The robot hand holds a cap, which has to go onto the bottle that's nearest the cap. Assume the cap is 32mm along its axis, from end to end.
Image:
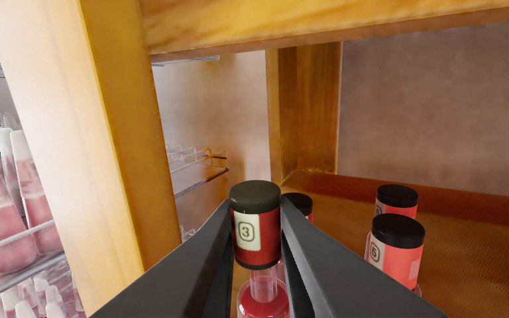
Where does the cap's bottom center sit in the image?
(258, 252)

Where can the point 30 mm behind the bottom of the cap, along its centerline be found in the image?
(254, 193)

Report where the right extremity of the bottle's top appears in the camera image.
(276, 272)

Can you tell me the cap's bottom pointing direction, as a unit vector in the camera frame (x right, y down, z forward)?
[0.05, 0.95, 0.31]

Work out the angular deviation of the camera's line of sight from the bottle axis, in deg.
48 deg

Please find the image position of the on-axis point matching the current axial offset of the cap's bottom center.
(261, 249)

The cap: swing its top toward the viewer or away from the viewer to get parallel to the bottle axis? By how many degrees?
0 deg

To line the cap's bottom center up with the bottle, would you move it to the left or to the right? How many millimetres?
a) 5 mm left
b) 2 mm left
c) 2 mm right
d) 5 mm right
c

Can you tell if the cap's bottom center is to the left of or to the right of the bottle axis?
Left

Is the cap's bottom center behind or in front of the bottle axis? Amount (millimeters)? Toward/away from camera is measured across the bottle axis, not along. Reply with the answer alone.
In front, 3 mm

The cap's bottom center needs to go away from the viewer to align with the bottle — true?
Yes
